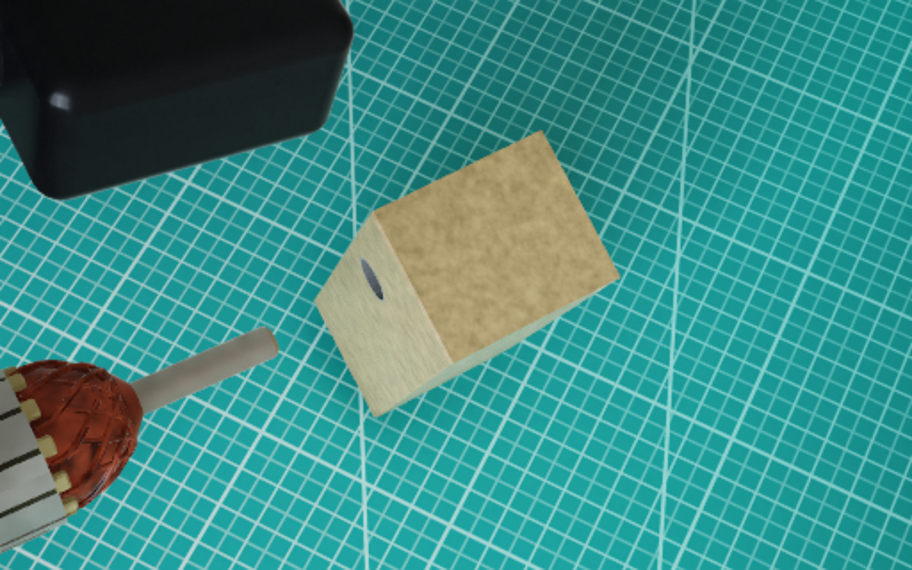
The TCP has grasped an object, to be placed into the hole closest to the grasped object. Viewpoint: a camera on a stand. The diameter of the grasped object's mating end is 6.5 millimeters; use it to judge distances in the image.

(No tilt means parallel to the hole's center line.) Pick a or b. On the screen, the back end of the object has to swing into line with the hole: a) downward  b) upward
a
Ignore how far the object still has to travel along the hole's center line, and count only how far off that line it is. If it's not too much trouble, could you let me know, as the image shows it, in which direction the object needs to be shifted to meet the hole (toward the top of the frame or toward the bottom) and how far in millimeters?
Toward the top of the frame, 1.9 mm
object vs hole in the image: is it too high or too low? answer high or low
low
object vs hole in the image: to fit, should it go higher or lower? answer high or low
high
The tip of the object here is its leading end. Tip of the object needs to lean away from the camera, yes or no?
No
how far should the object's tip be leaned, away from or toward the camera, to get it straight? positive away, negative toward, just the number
-3°
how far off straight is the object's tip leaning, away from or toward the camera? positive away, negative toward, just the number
+3°
